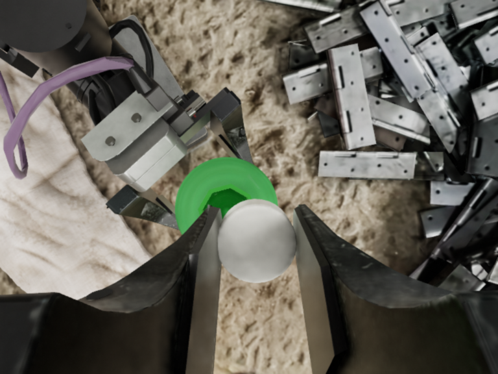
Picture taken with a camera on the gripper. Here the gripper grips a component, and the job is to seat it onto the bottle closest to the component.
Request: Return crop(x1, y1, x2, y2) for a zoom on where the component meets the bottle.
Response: crop(170, 120, 380, 330)
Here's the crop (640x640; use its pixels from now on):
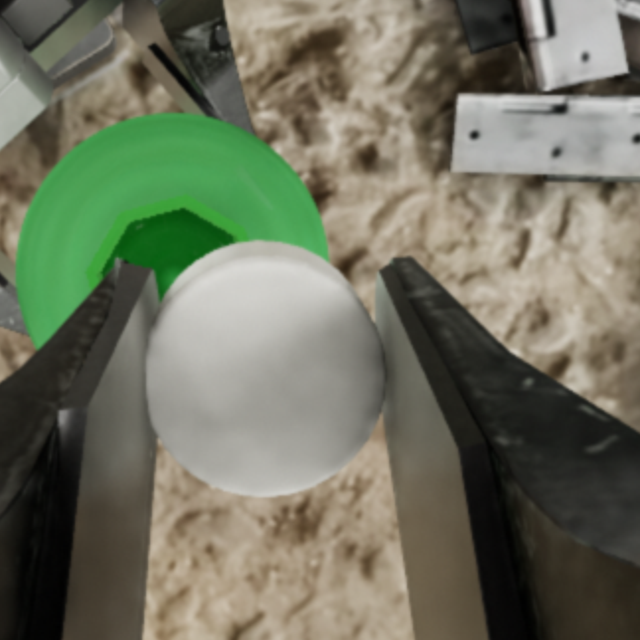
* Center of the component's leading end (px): [260, 350]
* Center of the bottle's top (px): [174, 282]
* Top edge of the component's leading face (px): [261, 239]
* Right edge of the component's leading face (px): [372, 351]
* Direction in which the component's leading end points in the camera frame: [-0.01, -0.10, 0.99]
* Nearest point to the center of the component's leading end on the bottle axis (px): [174, 283]
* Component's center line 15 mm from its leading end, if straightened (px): [270, 361]
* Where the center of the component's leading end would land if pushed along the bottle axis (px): [257, 346]
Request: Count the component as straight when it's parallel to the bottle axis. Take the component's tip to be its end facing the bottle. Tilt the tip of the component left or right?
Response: Left
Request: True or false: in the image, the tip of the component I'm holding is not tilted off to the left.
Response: True
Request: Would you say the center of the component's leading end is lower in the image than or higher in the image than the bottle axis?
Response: Lower
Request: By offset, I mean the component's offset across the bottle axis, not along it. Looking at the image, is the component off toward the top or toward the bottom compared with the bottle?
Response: It's off toward the bottom of the image.
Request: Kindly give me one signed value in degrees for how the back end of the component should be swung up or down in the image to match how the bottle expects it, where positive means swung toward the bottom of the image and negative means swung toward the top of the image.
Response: -8°
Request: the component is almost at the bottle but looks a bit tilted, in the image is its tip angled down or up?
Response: its tip is angled up.
